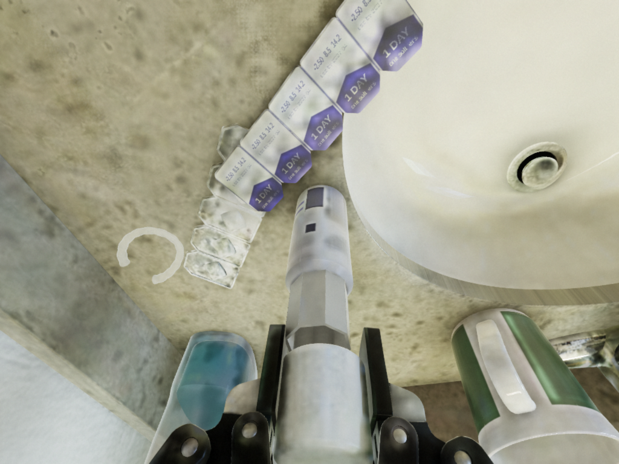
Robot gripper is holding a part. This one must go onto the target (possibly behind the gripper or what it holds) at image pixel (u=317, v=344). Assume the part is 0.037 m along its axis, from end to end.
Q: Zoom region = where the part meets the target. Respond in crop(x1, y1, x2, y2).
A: crop(190, 224, 430, 464)
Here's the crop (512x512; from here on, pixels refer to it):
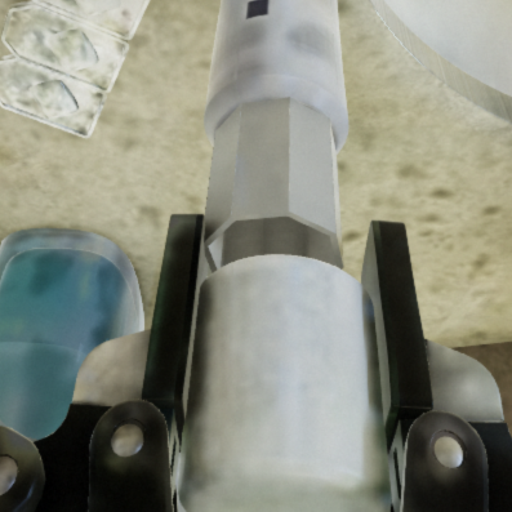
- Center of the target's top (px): (272, 256)
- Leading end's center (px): (284, 300)
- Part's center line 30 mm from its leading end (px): (280, 467)
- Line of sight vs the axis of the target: 55°
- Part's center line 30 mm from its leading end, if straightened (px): (281, 466)
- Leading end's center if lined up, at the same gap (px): (271, 289)
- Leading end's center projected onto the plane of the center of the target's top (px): (284, 267)

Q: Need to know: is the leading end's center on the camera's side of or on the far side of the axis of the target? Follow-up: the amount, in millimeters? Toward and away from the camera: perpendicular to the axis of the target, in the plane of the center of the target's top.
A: Far side, 4 mm

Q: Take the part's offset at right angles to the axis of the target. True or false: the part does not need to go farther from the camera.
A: True

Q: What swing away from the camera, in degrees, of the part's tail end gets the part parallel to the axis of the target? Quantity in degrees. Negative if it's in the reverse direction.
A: -1

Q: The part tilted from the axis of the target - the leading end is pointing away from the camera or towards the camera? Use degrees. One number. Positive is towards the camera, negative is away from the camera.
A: 1

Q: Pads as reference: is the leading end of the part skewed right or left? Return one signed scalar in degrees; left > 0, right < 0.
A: -1
